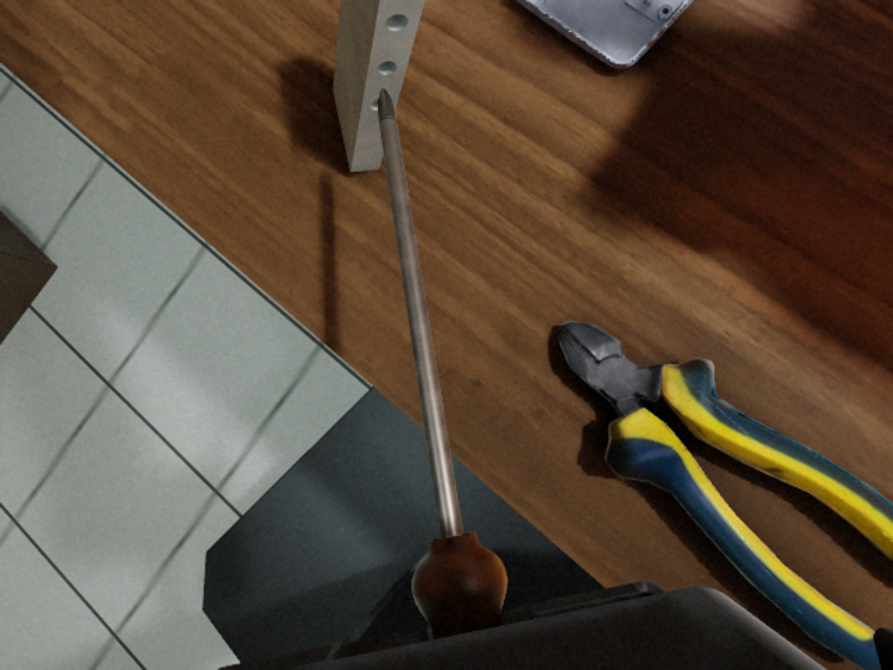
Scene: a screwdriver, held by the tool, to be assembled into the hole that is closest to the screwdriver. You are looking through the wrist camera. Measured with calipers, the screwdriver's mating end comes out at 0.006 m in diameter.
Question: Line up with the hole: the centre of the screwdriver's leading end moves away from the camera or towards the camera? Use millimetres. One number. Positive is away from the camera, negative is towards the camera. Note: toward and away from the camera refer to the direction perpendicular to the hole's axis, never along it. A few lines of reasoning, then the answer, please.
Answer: Leading end at [382, 88], hole at [386, 68]
Gap along the axis ≈ 6.0 mm
Pushed straight in, it lands at [378, 72]
Its miss has a component of 2.9 px away from the camera
Scale that way ≈ 1.84 px/mm
Offset = 2.9 / 1.84 = 1.6 mm
Answer: -1.6
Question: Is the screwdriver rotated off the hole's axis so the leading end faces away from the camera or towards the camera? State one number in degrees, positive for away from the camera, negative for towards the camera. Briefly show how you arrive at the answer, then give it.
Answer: If it were straight, the screwdriver would be seen about 57° from end-on
It's seen about 47° from end-on
Its rear end leans 57 - 47 = 10° towards the camera, so its leading end points away from the camera
Answer: 10
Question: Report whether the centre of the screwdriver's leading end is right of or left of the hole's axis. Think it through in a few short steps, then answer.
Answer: Leading end at [382, 88], hole at [386, 68]
Gap along the axis ≈ 6.0 mm
Pushed straight in, it lands at [378, 72]
Its miss has a component of 8.9 px left
Scale that way ≈ 2.96 px/mm
Offset = 8.9 / 2.96 = 3.0 mm
Answer: left
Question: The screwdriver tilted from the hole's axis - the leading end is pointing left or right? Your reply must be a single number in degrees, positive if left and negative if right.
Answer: -3
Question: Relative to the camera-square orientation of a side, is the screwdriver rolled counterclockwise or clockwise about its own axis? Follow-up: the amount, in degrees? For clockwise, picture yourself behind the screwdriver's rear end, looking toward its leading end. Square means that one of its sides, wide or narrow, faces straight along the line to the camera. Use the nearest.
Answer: Hard to tell from this view: somewhere between 45° clockwise and 15° clockwise. A closer look or another angle would help.
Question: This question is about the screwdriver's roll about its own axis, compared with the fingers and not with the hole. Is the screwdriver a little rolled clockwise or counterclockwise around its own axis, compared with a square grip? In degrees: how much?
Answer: Can't tell exactly from this view: probably between 34° clockwise and 4° clockwise. I'd look again from closer, or from another side.
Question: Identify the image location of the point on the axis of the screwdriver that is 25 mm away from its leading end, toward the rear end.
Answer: [391, 149]
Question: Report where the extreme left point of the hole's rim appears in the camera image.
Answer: [376, 70]
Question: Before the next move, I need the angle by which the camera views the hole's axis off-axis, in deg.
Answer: 56
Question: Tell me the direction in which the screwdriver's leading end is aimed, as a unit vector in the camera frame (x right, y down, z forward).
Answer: [-0.16, -0.93, 0.32]
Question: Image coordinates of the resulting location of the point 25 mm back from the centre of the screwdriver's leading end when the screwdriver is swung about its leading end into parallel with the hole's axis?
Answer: [398, 156]
